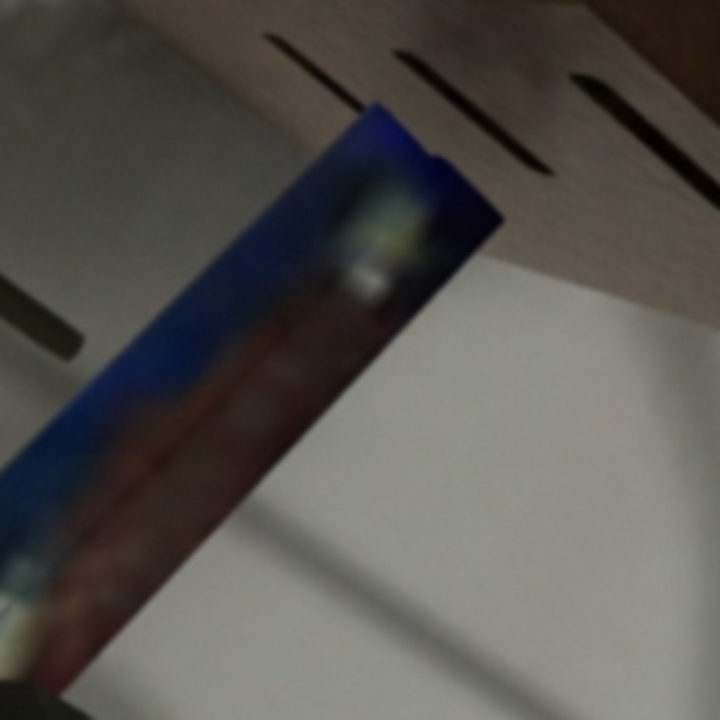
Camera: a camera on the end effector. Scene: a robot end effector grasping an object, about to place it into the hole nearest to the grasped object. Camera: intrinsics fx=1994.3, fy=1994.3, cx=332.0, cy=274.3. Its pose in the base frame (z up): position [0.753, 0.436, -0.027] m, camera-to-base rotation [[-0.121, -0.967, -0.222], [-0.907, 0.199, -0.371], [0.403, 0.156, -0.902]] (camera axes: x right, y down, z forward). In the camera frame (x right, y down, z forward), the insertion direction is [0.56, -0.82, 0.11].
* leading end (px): [443, 157]
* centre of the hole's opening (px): [475, 114]
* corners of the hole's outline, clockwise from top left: [385, 48], [412, 52], [563, 179], [532, 172]
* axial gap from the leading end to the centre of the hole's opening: 2.9 mm
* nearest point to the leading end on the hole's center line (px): [448, 153]
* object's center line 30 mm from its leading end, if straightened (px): [166, 564]
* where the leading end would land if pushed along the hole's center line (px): [470, 119]
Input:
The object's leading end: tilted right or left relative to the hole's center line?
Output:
right
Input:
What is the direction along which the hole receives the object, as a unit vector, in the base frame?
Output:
[0.70, -0.71, 0.00]
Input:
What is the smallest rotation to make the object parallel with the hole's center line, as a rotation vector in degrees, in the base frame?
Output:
[4, 4, 8]
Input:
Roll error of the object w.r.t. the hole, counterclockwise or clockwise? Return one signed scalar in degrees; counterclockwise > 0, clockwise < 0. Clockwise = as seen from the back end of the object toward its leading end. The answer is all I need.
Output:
7.9
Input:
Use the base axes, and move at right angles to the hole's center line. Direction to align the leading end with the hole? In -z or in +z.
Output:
+z
